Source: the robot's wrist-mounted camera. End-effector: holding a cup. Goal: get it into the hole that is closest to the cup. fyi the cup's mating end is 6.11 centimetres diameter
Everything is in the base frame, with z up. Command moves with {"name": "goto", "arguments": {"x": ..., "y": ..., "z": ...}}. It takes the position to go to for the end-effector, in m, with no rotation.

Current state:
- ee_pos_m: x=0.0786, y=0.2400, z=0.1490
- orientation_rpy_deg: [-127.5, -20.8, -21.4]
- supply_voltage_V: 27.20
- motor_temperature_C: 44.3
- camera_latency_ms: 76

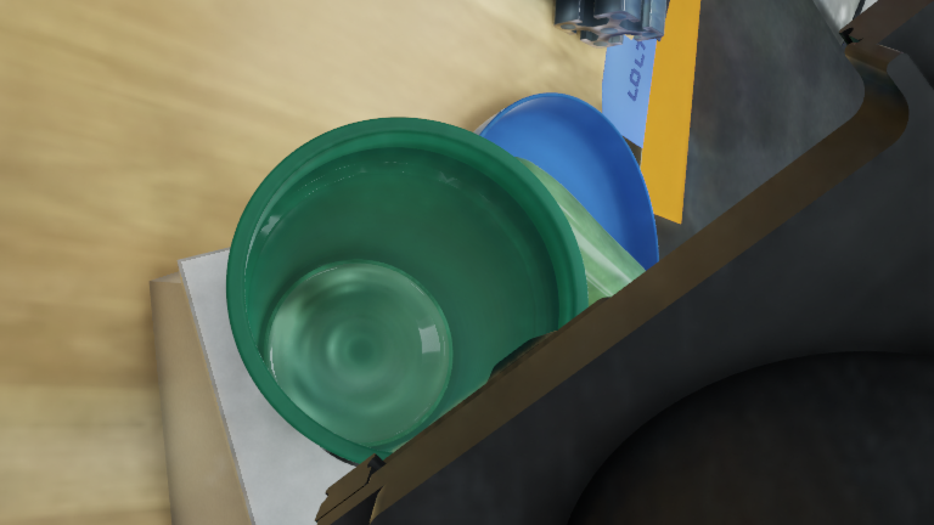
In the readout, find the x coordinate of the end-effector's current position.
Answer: 0.0786
